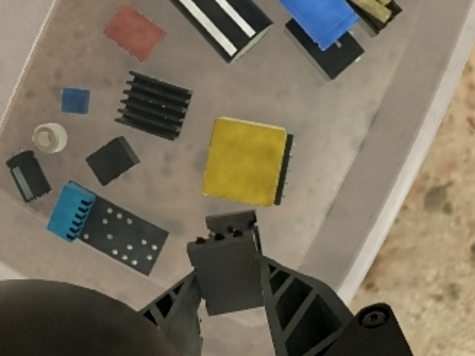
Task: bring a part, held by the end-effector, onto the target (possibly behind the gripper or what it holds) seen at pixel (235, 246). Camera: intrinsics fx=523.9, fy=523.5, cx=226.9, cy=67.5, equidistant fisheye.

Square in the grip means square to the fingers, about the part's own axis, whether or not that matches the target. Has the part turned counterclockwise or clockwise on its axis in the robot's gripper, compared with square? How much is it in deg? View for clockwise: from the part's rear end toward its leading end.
Clockwise, 2 deg
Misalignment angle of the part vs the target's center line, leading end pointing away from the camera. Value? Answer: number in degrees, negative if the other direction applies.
-14
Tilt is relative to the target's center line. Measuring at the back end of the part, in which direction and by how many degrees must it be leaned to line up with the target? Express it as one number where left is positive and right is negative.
+8°
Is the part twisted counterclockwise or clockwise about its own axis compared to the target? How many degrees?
Counterclockwise, 4 deg
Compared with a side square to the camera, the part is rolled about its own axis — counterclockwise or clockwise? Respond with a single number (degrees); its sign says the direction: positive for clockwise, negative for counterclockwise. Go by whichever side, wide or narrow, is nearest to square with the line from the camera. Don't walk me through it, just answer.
-13
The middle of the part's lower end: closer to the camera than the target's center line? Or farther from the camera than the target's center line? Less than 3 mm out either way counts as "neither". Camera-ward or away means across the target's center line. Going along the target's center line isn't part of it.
Closer
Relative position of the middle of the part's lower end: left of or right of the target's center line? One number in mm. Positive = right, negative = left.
0.3
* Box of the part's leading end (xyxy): [187, 228, 270, 307]
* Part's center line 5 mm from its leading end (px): x=230, y=279
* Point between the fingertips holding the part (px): x=229, y=268
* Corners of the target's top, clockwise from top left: x=204, y=218, x=255, y=210, x=265, y=273, x=215, y=280
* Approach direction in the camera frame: [0.08, 0.06, 0.99]
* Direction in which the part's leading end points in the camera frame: [0.00, -0.21, 0.98]
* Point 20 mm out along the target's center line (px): x=231, y=261
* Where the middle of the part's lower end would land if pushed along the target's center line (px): x=239, y=233
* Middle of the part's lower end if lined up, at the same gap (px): x=225, y=285
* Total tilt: 17 deg
